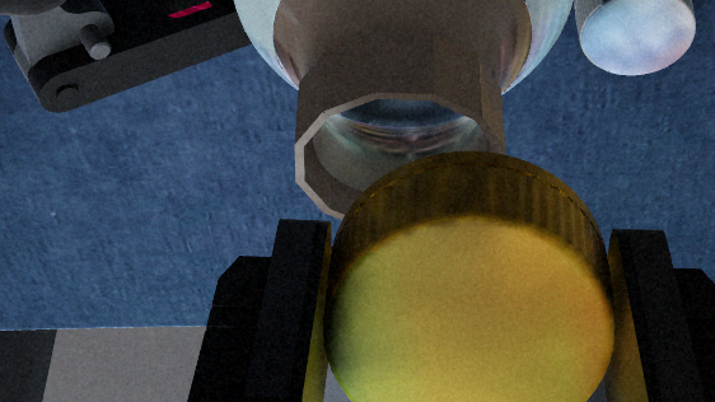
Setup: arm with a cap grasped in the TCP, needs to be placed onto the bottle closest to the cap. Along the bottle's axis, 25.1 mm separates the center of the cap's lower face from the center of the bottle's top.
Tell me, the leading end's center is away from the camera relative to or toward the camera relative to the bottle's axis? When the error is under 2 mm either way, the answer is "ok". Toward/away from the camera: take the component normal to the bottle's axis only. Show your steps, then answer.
Leading end at [468, 270], bottle at [400, 166]
Gap along the axis ≈ 25.1 mm
Pushed straight on, it lands at [462, 139]
Its miss has a component of 25.0 px toward the camera
Scale that way ≈ 4.28 px/mm
Offset = 25.0 / 4.28 = 5.8 mm
Final answer: Toward

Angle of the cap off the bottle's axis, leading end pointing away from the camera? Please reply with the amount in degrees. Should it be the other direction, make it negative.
+20

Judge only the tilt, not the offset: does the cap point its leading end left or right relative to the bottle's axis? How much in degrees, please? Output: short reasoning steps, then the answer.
Leading end at [468, 270]
10 mm back along its center line: [469, 311]
If it were straight, that would be at [471, 328]
The difference has a component of 2.3 px left
At about 7.34 px/mm, that's 2.3 / 7.34 = 0.3 mm
Its back end leans asin(0.3 / 10) = 2° that way, so its leading end points right
Final answer: 2 degrees right
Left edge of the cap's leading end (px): [330, 271]
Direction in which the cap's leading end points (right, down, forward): [-0.01, -0.47, 0.88]
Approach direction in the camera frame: [-0.04, -0.74, 0.67]
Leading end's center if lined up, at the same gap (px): [400, 296]
